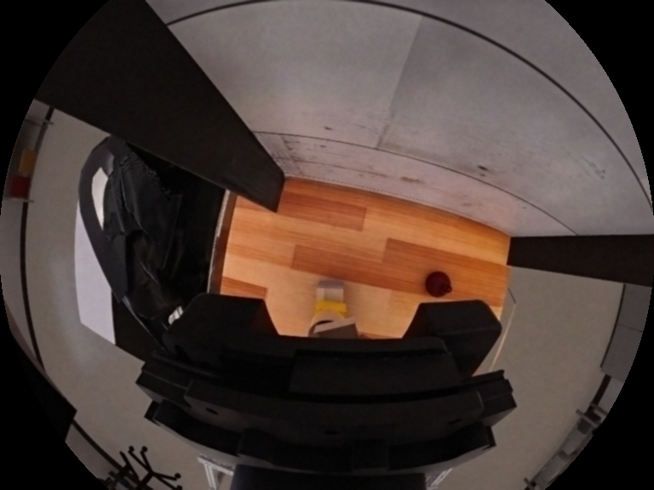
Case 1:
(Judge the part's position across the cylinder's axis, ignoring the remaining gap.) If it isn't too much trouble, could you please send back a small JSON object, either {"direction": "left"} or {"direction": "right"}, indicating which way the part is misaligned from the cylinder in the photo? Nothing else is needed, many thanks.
{"direction": "right"}
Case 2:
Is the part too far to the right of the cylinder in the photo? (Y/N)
Y
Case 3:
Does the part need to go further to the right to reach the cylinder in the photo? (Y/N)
N
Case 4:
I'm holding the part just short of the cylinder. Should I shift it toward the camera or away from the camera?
I should shift it away from the camera.
